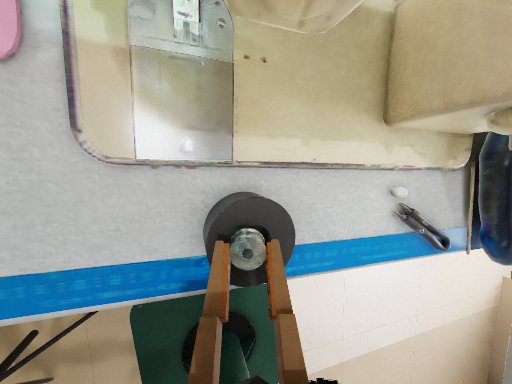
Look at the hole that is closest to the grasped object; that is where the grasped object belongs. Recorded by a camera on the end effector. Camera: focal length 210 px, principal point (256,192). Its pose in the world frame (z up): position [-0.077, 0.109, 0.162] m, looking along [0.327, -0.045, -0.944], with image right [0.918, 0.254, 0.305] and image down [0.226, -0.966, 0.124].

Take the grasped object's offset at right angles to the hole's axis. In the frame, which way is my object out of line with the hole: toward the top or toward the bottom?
top
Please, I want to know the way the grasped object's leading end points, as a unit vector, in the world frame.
[0.23, 0.19, -0.96]
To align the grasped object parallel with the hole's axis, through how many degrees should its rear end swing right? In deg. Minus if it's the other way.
+16
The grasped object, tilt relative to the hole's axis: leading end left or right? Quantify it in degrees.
16° right
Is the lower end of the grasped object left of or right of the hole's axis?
left
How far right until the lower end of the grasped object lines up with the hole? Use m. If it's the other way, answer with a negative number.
+0.0095
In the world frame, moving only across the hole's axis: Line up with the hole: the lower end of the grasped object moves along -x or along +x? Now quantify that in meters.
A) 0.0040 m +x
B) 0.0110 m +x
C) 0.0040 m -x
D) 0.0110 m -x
B
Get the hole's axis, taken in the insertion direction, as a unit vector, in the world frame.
[0.00, 0.00, -1.00]
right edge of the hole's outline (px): (271,241)
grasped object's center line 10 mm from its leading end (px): (247,253)
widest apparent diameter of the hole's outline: 37 px
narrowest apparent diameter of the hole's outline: 33 px
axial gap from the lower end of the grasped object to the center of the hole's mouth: 0.0176 m
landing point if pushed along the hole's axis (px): (240,234)
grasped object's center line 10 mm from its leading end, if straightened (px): (252,250)
